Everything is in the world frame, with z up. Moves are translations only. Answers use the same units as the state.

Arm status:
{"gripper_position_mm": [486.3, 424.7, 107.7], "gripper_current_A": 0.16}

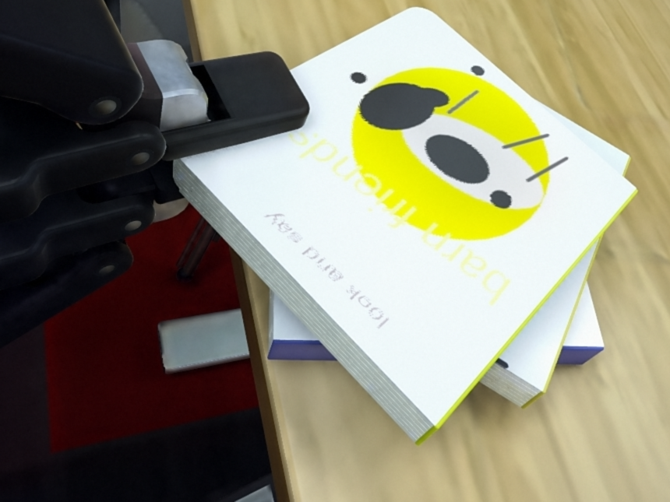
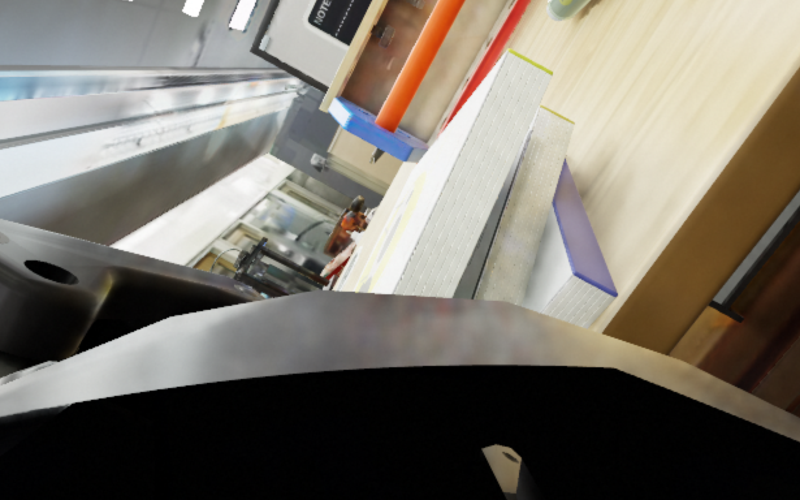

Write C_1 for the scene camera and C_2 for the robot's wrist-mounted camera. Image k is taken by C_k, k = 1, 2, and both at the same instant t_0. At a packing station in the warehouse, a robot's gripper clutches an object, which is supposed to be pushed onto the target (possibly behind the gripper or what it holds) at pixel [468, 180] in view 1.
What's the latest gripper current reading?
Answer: 0.16 A

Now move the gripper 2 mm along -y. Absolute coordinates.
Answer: [486.3, 422.7, 107.7]

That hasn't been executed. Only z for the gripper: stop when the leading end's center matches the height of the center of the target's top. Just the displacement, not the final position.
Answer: [0.0, 0.0, -8.3]
